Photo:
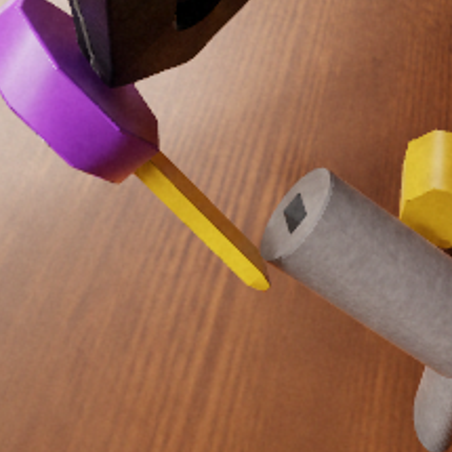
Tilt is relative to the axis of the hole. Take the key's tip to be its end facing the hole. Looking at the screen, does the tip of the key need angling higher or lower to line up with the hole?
Higher

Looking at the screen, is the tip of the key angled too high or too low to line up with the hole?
Too low

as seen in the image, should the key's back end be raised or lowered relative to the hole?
it should be lowered.

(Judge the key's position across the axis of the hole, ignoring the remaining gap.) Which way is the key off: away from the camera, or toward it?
toward

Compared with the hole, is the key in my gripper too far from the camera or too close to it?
It's too close to the camera.

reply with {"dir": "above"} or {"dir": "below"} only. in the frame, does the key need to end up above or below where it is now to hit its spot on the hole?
{"dir": "above"}

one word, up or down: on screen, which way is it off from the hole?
down

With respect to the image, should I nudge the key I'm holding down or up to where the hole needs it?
up

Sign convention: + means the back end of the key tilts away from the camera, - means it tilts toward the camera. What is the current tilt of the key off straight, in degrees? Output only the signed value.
-4

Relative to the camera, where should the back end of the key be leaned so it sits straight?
Away from the camera
